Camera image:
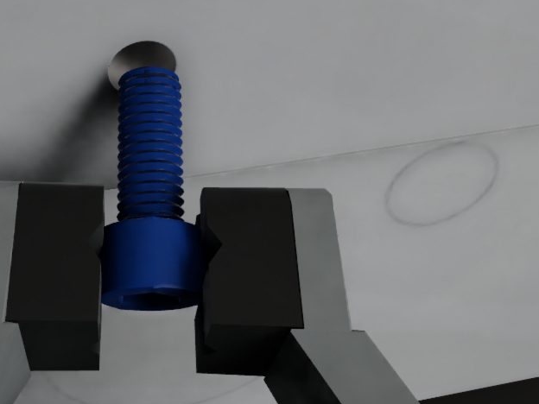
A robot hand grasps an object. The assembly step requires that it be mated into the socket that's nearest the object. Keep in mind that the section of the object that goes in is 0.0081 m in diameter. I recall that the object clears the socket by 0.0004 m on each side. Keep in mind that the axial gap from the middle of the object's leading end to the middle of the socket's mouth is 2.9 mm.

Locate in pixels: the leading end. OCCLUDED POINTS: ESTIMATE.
(149, 81)
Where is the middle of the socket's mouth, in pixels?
(142, 69)
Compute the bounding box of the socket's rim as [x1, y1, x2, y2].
[109, 42, 175, 95]
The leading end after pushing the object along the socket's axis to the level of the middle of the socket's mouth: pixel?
(145, 67)
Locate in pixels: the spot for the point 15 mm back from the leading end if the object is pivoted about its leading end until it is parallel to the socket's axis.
(176, 161)
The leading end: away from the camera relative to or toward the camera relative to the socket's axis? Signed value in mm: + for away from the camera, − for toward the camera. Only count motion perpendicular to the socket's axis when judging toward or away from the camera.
0
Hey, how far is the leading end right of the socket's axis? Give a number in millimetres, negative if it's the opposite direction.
0
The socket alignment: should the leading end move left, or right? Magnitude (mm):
0 mm
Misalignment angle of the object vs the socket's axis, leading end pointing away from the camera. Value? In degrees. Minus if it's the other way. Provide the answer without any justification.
-21
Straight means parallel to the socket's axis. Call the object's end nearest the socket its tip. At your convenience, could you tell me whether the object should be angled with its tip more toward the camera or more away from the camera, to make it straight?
Away
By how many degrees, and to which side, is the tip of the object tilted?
16° to the right
